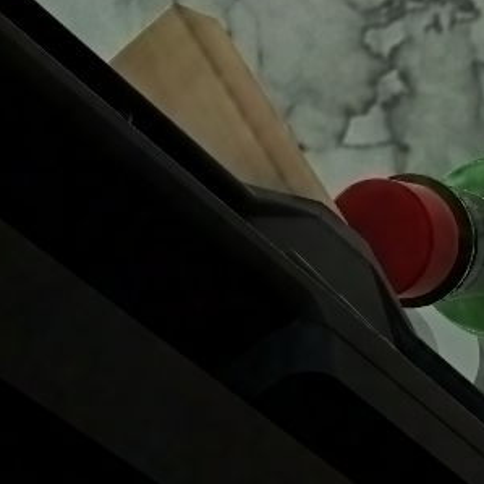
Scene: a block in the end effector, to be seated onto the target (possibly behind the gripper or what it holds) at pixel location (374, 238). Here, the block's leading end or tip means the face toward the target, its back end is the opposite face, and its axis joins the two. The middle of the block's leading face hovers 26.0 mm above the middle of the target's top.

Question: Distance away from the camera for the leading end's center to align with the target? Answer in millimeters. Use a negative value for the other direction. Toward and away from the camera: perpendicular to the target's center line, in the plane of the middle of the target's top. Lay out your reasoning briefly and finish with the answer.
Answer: Leading end at x=272, y=234, target at x=374, y=238
Gap along the axis ≈ 26.0 mm
Pushed straight on, it lands at x=335, y=238
Its miss has a component of 38.3 px farther from the camera
Scale that way ≈ 4.92 px/mm
Offset = 38.3 / 4.92 = 7.8 mm
Answer: -7.8
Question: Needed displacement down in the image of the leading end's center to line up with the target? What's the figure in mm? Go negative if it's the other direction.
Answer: -0.5
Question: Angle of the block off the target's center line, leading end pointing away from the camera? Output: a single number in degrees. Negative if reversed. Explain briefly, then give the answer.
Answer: If it were straight, the block would be seen about 28° from end-on
It's seen about 27° from end-on
Its back end leans 28 - 27 = 1° closer to the camera, so its leading end points farther from the camera
Answer: 1
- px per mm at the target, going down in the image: 5.4
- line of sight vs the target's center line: 22 degrees
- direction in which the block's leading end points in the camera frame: [0.45, 0.05, 0.89]
